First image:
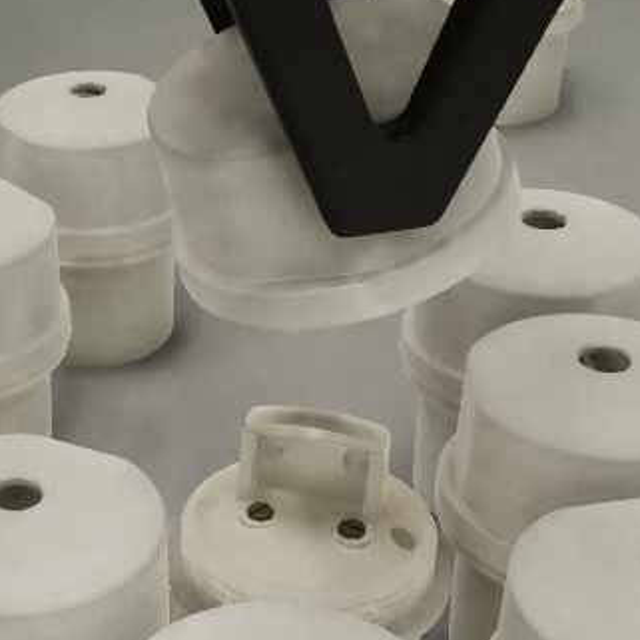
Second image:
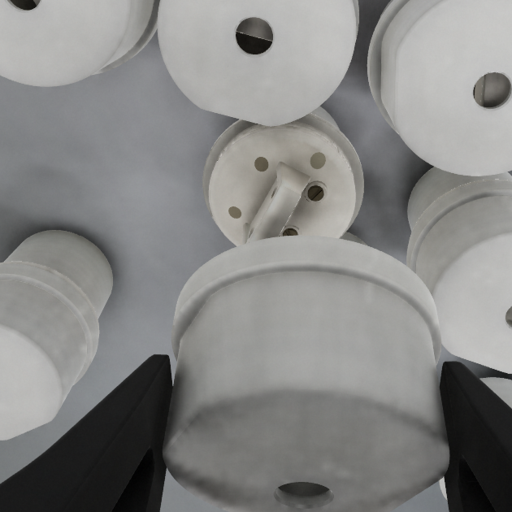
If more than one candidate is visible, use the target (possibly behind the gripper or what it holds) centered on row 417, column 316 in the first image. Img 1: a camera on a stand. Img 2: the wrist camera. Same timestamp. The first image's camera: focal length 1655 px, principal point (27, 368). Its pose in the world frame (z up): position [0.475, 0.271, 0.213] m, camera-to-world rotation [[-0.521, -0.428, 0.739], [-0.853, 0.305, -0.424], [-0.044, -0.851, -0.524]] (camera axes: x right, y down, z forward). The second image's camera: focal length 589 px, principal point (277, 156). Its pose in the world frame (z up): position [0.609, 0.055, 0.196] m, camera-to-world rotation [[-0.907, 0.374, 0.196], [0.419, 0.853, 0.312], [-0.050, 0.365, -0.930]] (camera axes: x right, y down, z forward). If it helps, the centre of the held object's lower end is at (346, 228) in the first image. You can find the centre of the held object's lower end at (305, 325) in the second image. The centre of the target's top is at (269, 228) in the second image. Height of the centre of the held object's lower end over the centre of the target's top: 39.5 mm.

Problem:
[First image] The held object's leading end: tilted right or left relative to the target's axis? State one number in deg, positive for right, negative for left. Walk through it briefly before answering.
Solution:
Leading end at (346, 228)
10 mm back along its center line: (330, 170)
If it were straight, that would be at (350, 166)
The difference has a component of 18.8 px left
At about 7.04 px/mm, that's 18.8 / 7.04 = 2.7 mm
Its tail end leans asin(2.7 / 10) = 16° that way, so its leading end points right
So: +16

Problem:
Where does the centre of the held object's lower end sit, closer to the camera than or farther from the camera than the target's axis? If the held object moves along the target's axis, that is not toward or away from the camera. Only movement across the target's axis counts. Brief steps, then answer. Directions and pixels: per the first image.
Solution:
The first image: leading end at (346, 228), target at (316, 417)
The second image: leading end at (305, 325), target at (269, 228)
Let g be the gap along the axis, d the offset away from the first image's camera, and s the offset to the right in the first image
s ≈ 2.8 mm
In the first image it looks 28.1 mm out along the axis: 0.84 g + 0.55 d = 28.1
In the second image it looks 9.3 mm across the axis (right is positive): -0.98 d + 0.18 s = 9.3
Solving: g = 39.3 mm, d = -9.0 mm
So: Closer

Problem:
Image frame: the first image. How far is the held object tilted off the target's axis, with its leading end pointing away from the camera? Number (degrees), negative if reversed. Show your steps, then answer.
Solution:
If it were straight, the held object would be seen about 63° from end-on
It's seen about 59° from end-on
Its tail end leans 63 - 59 = 4° closer to the camera, so its leading end points farther from the camera
So: +4

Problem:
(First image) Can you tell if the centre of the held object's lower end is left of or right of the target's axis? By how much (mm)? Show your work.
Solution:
Leading end at (346, 228), target at (316, 417)
Gap along the axis ≈ 39.5 mm
Pushed straight on, it lands at (332, 449)
Its miss has a component of 17.8 px right
Scale that way ≈ 6.26 px/mm
Offset = 17.8 / 6.26 = 2.8 mm
So: 2.8 mm right
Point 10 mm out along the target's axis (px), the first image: (319, 365)
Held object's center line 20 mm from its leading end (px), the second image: (304, 424)
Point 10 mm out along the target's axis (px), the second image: (267, 248)
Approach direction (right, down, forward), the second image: [0.05, -0.36, 0.93]
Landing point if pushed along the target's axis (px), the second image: (306, 228)

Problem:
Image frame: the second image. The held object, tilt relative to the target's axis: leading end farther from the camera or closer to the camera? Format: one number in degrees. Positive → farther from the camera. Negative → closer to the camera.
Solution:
-16
